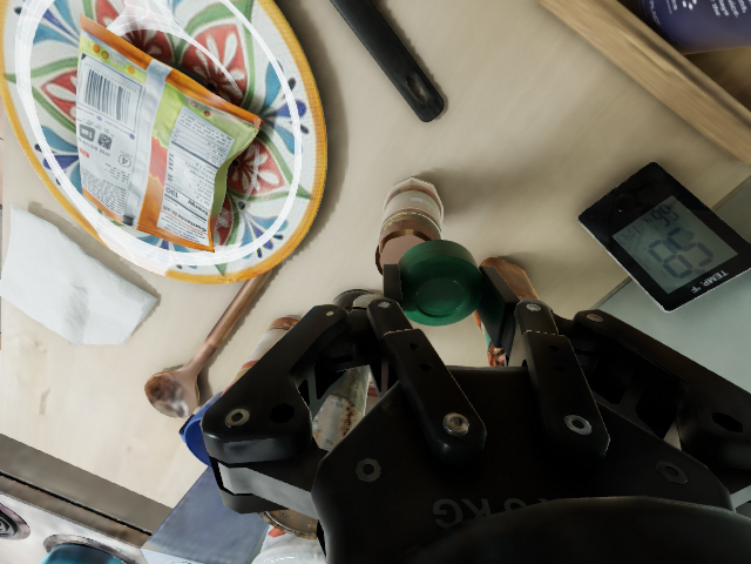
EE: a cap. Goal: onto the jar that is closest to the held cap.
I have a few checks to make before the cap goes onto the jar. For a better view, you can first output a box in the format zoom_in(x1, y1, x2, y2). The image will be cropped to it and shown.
zoom_in(350, 170, 520, 340)
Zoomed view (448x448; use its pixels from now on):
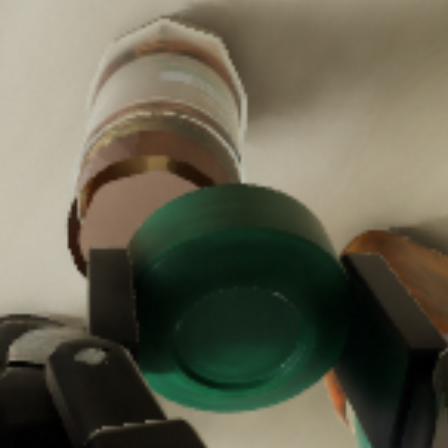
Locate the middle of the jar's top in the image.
(149, 237)
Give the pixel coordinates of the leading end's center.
(225, 275)
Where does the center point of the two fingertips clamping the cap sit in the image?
(226, 296)
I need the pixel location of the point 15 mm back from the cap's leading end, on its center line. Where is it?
(235, 325)
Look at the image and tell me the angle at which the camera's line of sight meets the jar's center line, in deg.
25 degrees
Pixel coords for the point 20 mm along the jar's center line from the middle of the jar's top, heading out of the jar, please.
(143, 282)
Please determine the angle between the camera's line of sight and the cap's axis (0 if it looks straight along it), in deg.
36 degrees
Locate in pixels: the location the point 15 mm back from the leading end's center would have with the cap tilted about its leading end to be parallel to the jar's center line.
(227, 315)
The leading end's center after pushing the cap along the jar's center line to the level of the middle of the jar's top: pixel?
(223, 235)
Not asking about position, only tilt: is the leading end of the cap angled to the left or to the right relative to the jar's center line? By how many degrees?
left, 6 degrees
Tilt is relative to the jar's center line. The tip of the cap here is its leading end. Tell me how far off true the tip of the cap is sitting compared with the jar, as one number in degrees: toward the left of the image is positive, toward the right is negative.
6°
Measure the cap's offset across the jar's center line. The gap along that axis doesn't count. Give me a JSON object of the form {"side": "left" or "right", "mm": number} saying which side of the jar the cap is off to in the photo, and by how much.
{"side": "right", "mm": 15}
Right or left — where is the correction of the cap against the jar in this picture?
Left
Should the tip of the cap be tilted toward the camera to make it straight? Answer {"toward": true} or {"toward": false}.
{"toward": false}
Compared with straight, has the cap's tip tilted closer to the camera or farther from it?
Closer to the camera.
